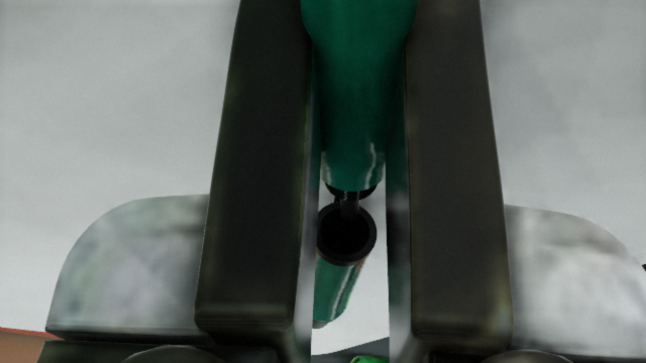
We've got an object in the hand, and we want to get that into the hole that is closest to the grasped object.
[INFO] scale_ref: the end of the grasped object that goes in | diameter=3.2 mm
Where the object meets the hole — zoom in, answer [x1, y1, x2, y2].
[260, 143, 480, 363]
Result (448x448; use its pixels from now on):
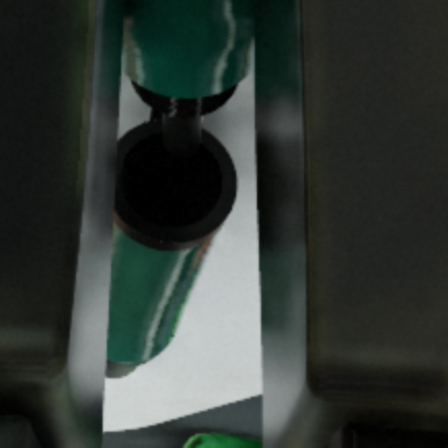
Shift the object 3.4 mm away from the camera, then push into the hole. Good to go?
Not yet. That move goes the wrong way. Swing the object's tail end 5.3° right and 6.9° away from the camera, pivoting on its leading end. Shift the object 3.4 mm toward the camera. Then push it straight in.
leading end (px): [181, 139]
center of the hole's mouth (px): [171, 178]
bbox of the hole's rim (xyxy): [121, 132, 222, 226]
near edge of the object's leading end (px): [176, 156]
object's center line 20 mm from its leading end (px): [185, 39]
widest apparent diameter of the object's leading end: 38 px
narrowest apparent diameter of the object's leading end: 35 px
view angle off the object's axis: 20.2°
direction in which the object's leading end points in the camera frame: [0.03, 0.39, 0.92]
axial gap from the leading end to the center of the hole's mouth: 0.8 mm
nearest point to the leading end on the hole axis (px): [172, 175]
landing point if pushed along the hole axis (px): [180, 143]
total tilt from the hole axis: 8.7°
